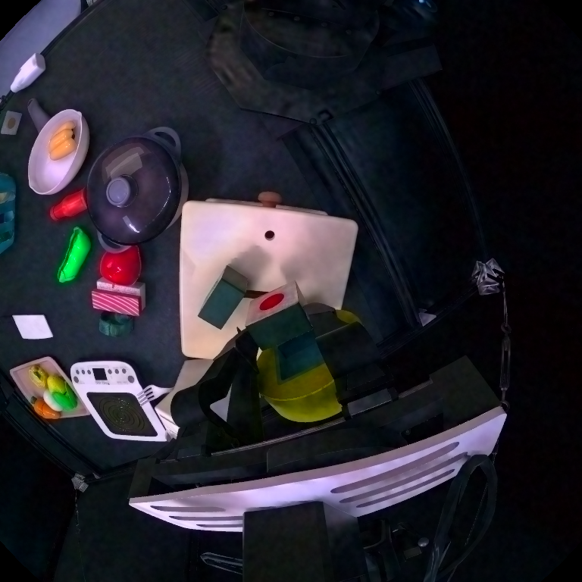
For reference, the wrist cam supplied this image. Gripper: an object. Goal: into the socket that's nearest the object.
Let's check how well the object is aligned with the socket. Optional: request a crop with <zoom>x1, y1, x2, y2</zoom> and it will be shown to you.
<zoom>230, 280, 360, 410</zoom>
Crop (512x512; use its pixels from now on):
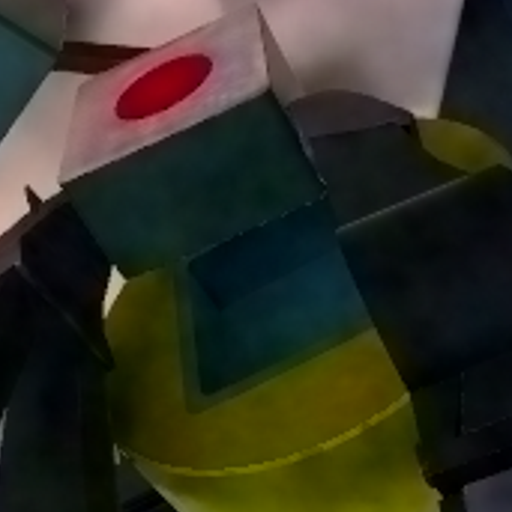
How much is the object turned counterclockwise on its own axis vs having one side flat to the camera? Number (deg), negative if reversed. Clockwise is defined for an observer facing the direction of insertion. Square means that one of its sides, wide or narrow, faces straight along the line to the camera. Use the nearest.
-13.9
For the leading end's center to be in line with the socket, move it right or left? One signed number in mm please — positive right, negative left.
1.7
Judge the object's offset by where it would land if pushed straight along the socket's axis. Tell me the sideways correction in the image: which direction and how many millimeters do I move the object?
Right, 1.7 mm
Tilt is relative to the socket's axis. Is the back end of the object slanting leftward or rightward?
It slants rightward.
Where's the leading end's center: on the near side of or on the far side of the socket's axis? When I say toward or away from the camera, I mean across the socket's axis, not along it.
Far side
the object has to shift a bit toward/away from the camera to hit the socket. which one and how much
toward, 16.0 mm
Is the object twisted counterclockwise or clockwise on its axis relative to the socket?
Clockwise
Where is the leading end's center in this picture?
[220, 183]
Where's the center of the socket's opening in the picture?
[293, 273]
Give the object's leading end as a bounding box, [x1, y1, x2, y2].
[122, 94, 328, 285]
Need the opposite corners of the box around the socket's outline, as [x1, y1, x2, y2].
[186, 162, 427, 399]
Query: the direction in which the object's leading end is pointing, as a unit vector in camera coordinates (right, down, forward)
[0.44, 0.82, 0.38]
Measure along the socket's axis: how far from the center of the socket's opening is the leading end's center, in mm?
13.6 mm
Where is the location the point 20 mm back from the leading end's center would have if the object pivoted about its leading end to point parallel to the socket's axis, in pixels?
[160, 96]
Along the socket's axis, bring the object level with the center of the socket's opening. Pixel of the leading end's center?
[257, 238]
